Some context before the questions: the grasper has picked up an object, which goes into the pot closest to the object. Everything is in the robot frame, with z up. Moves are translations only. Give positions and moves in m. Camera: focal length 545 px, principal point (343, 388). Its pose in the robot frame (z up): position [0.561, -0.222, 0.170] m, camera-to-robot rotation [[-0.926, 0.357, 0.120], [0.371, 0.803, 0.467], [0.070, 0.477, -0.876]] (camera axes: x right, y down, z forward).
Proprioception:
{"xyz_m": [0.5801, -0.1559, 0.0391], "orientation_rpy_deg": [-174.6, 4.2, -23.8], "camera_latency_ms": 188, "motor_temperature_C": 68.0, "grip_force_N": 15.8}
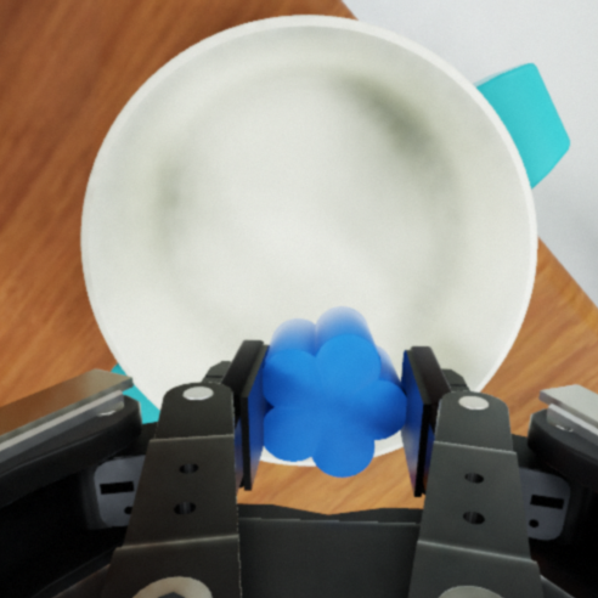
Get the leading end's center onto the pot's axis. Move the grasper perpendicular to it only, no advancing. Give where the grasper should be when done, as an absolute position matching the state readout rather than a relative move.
[0.5740, -0.1790, 0.0391]
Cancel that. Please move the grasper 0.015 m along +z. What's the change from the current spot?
[0.0000, 0.0000, 0.0150]
